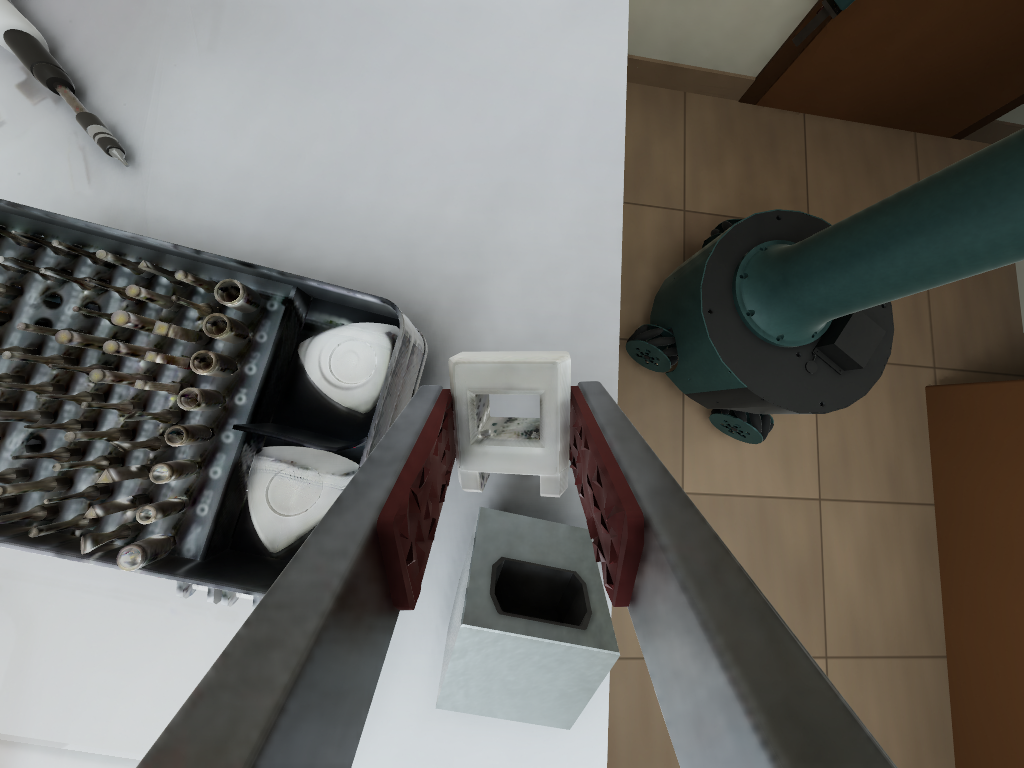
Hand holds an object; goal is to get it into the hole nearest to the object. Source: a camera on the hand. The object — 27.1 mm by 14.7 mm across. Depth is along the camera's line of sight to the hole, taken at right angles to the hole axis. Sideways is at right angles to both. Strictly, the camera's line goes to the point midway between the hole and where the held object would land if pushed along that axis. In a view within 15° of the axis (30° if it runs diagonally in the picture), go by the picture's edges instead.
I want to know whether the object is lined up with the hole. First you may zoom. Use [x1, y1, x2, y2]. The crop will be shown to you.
[290, 300, 670, 680]
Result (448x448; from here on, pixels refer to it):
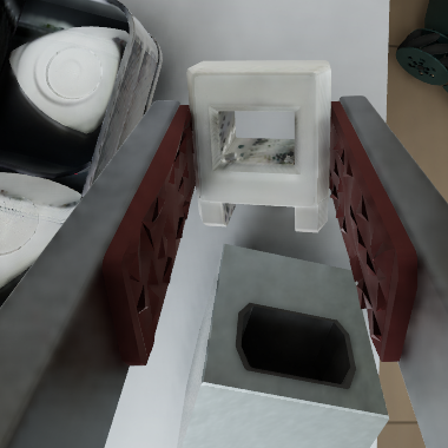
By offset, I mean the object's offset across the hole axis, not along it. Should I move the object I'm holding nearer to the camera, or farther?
I should move it farther.
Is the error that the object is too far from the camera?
No
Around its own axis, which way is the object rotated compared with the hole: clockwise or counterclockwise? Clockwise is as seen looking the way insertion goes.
clockwise
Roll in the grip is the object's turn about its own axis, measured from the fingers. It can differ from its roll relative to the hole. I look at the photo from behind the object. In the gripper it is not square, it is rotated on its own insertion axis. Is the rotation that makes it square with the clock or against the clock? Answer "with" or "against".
against
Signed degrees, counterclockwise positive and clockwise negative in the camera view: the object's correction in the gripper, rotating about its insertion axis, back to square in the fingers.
9°
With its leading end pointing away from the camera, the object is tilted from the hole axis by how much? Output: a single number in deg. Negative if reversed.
-3
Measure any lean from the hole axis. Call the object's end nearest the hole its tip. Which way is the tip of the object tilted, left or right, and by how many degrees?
Right, 18 degrees
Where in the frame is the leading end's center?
(263, 218)
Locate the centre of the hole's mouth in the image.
(295, 342)
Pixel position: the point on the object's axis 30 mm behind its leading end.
(259, 80)
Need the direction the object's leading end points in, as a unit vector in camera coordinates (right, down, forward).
[0.03, 0.97, 0.25]
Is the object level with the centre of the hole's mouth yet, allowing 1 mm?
no
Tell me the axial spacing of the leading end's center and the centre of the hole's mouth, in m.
0.0375 m
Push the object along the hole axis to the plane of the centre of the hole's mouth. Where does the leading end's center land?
(227, 332)
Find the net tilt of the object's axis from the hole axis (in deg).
18 degrees
